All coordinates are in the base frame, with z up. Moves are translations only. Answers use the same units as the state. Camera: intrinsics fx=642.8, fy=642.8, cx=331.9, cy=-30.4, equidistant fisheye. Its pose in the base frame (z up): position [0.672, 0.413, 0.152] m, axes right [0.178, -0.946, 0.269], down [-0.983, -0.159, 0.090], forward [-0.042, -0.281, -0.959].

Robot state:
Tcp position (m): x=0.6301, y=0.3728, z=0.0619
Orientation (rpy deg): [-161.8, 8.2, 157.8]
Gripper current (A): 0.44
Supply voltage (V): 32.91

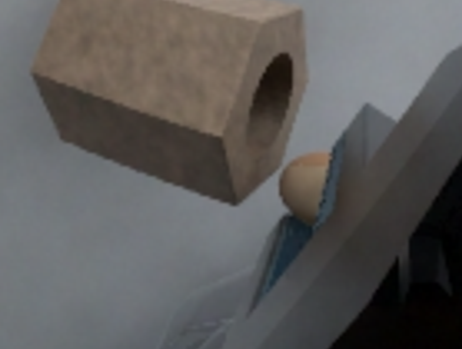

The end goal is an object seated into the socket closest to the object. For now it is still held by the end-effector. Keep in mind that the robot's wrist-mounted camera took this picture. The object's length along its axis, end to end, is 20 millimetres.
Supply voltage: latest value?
32.91 V
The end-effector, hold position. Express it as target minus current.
x=0.0000, y=0.0000, z=0.0000
